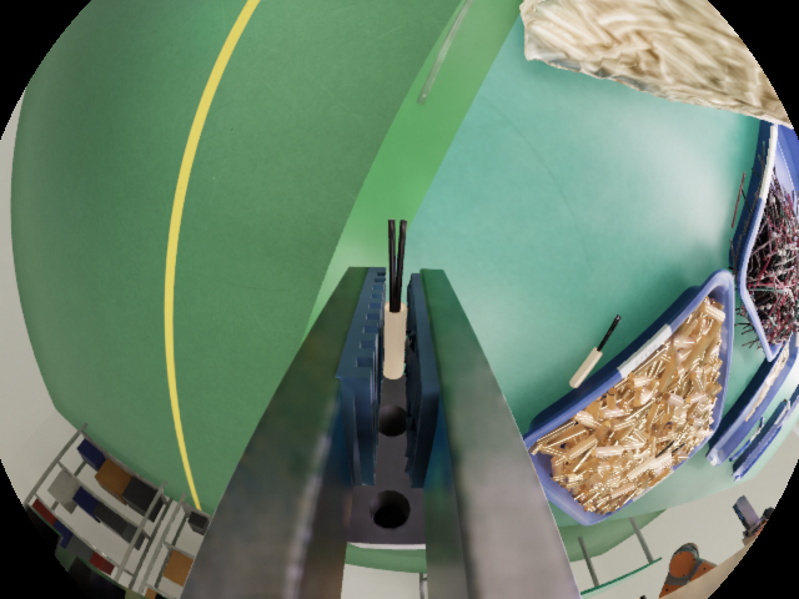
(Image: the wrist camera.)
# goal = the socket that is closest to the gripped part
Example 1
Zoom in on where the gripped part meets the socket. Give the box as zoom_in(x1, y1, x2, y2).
zoom_in(310, 260, 530, 480)
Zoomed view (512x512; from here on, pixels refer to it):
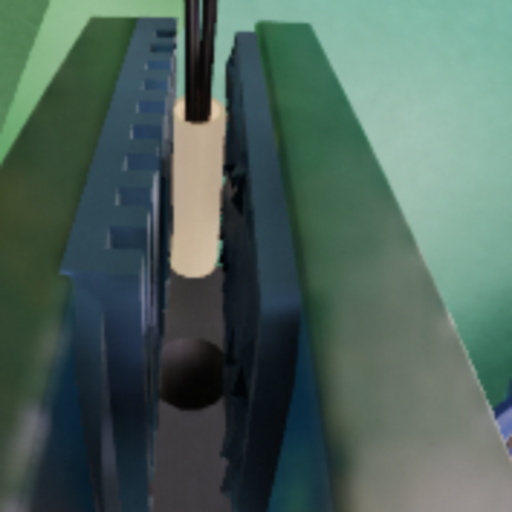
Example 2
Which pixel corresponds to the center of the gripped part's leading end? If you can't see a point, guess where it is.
(192, 266)
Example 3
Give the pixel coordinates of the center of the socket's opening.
(190, 373)
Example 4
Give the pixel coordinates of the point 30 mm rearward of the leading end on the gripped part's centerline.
(199, 48)
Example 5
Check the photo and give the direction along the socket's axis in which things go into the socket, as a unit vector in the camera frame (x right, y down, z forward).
[-0.03, 0.77, 0.64]
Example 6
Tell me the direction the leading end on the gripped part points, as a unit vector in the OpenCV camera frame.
[-0.03, 0.84, 0.54]
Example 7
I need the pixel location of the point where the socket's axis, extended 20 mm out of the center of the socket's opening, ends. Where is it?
(192, 297)
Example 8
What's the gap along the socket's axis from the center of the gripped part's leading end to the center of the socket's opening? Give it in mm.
20.1 mm
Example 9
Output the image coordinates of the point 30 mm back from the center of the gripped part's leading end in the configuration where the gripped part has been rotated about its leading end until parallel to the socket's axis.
(197, 70)
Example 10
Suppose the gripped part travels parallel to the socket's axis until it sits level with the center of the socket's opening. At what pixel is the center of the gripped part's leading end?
(191, 346)
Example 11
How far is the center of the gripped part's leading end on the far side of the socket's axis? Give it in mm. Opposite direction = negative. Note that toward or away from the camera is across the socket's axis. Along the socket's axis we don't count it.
+4.4
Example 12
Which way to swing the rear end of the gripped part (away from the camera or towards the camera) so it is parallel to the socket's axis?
towards
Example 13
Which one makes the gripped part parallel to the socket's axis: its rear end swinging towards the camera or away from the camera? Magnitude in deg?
towards, 7°
